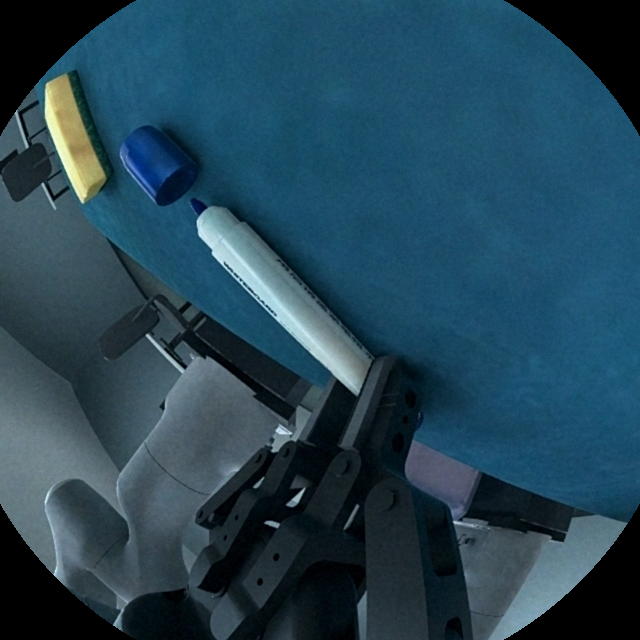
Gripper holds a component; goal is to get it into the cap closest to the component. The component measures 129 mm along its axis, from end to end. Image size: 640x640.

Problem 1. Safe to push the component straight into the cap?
No. Shift the component 2.3 mm to the near side. Then slide it straight in.
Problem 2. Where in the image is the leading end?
(191, 199)
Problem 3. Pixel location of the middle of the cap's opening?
(178, 186)
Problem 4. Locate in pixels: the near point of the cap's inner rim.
(171, 179)
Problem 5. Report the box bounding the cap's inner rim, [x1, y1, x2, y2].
[162, 170, 193, 201]
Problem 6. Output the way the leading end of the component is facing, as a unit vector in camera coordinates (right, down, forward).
[-0.67, -0.69, -0.26]
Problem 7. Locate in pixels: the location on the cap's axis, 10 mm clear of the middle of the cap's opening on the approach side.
(194, 203)
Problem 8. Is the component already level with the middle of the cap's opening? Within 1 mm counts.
no
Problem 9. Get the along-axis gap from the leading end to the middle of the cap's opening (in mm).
7.1
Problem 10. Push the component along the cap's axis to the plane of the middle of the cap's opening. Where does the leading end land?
(180, 187)
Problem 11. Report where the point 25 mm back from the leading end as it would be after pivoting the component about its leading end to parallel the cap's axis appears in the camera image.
(237, 248)
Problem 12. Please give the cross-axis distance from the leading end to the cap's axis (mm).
2.3
